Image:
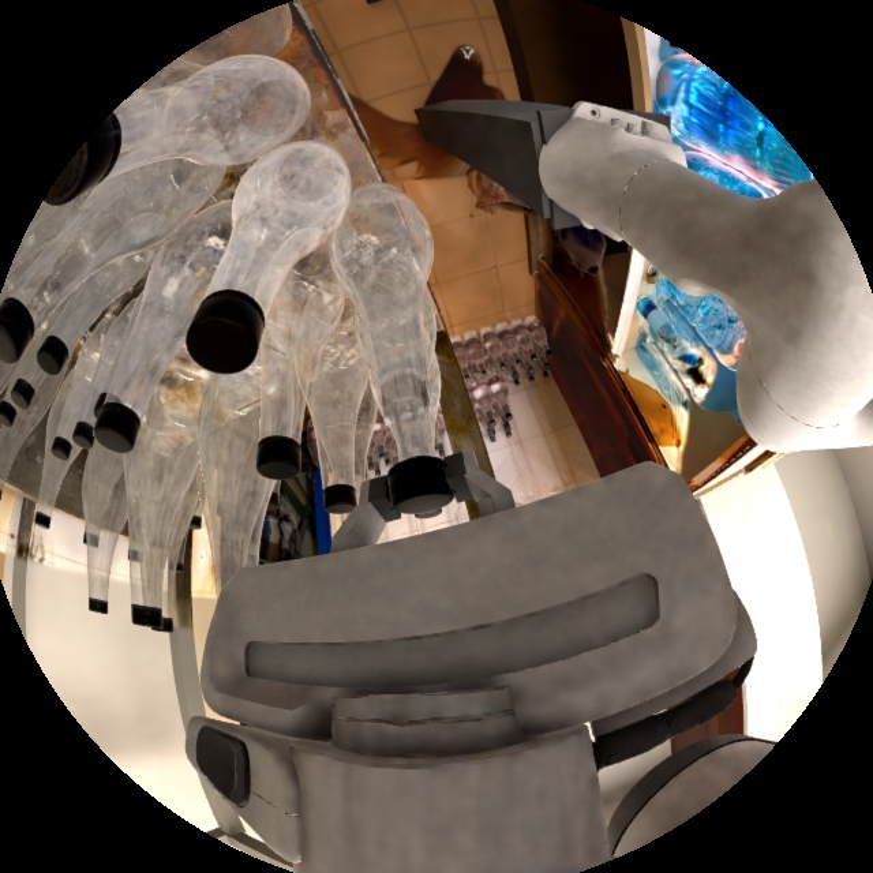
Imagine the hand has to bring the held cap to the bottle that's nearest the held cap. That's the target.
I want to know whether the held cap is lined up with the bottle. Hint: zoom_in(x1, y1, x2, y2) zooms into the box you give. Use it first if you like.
zoom_in(330, 370, 510, 550)
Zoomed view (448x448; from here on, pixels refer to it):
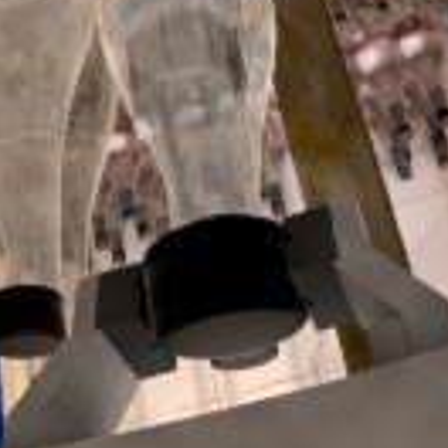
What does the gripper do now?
Move the held cap 12 mm nearer to the camera. Then slide it straight on.
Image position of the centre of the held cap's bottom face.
(217, 251)
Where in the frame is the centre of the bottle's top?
(189, 99)
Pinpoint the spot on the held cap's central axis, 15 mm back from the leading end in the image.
(231, 322)
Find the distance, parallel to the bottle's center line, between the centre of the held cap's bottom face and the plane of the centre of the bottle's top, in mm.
28 mm
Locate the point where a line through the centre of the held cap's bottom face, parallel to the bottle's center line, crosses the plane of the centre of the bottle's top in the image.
(195, 131)
